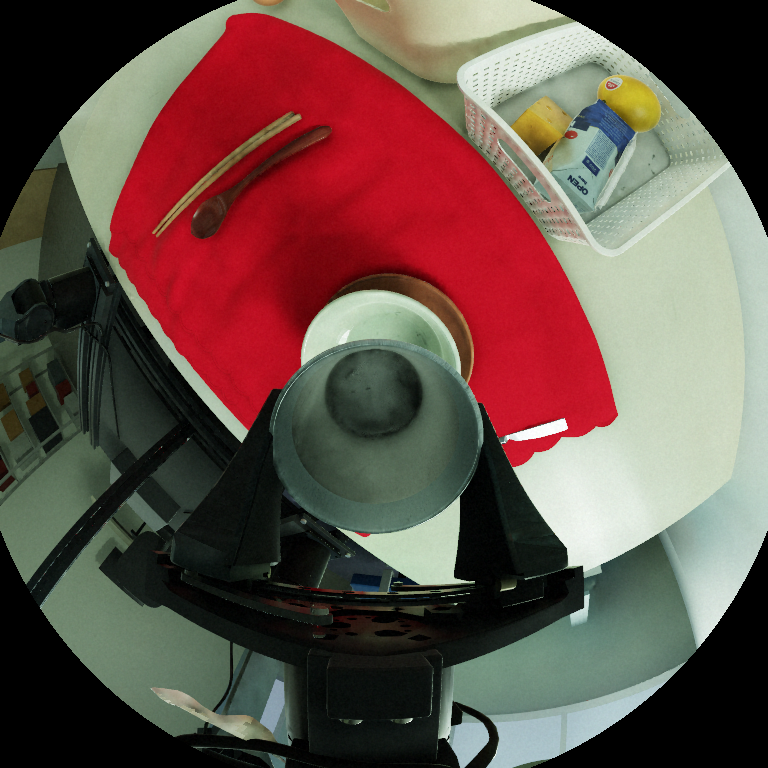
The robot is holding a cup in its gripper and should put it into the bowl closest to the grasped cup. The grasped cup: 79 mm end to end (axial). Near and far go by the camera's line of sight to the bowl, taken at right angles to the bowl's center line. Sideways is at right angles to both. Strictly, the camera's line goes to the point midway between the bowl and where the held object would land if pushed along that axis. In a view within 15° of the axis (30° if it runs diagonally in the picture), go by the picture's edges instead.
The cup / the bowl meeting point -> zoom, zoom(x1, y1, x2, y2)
zoom(230, 230, 620, 620)
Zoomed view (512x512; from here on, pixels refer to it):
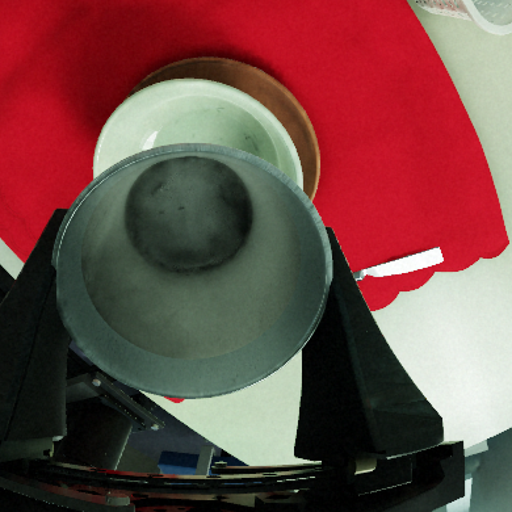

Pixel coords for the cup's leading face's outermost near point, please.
[213, 158]

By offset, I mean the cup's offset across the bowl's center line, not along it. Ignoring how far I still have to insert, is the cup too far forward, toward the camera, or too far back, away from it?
It's too far forward.

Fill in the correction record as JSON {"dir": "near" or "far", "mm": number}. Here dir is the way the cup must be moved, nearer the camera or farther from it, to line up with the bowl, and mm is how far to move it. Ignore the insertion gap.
{"dir": "far", "mm": 11}

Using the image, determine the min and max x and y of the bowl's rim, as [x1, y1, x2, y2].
[97, 86, 297, 272]

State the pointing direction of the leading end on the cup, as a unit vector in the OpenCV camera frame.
[-0.05, -0.22, 0.97]

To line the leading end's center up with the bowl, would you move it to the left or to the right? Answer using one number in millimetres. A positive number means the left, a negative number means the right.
4

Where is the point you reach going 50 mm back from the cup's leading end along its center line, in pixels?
[191, 253]

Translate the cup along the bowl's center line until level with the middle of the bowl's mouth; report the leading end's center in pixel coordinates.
[206, 177]

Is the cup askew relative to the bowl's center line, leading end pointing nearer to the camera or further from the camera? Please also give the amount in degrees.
Further, 19 degrees

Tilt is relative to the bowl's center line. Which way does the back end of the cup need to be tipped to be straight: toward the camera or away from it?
The back end needs to be tipped away from the camera.

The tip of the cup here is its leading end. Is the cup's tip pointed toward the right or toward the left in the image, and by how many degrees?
Toward the left, 7°

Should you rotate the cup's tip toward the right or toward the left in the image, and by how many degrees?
Toward the right, 7°

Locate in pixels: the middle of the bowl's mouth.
[192, 189]

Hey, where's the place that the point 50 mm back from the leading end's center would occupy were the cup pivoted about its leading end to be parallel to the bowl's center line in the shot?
[157, 282]

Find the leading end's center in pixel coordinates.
[188, 215]

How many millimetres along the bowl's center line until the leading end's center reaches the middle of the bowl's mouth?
45 mm
